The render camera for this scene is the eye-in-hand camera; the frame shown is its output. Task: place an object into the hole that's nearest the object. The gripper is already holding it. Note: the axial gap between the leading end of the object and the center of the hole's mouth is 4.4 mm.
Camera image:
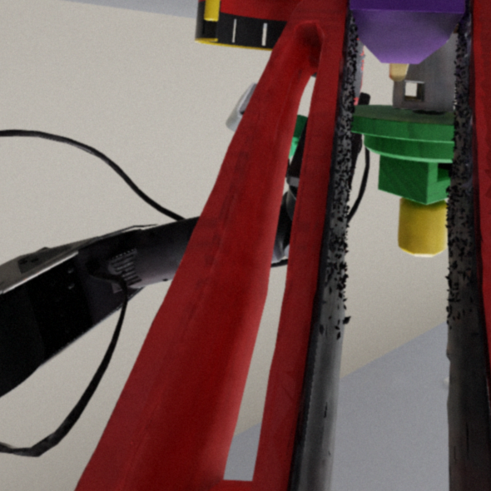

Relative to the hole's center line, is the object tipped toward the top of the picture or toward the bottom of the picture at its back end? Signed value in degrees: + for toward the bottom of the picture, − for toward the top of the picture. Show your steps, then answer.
Leading end at (397, 73)
50 mm back along its center line: (402, 34)
If it were straight, that would be at (401, 72)
The difference has a component of 38.4 px toward the top of the picture
At about 5.14 px/mm, that's 38.4 / 5.14 = 7.5 mm
Its back end leans asin(7.5 / 50) = 9° that way, so its leading end points toward the bottom of the picture
Answer: -9
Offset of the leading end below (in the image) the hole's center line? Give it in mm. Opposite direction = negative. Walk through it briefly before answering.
Leading end at (397, 73), hole at (413, 91)
Gap along the axis ≈ 4.4 mm
Pushed straight in, it lands at (396, 73)
Its miss has a component of 17.7 px toward the top of the picture
Scale that way ≈ 3.09 px/mm
Offset = 17.7 / 3.09 = 5.7 mm
Answer: -5.7
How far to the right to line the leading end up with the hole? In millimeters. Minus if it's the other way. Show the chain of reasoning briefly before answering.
Leading end at (397, 73), hole at (413, 91)
Gap along the axis ≈ 4.4 mm
Pushed straight in, it lands at (396, 73)
Its miss has a component of 16.9 px to the left
Scale that way ≈ 3.08 px/mm
Offset = 16.9 / 3.08 = 5.5 mm
Answer: +5.5
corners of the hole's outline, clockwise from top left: (405, 81), (423, 83), (422, 101), (404, 99)
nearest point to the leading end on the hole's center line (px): (414, 92)
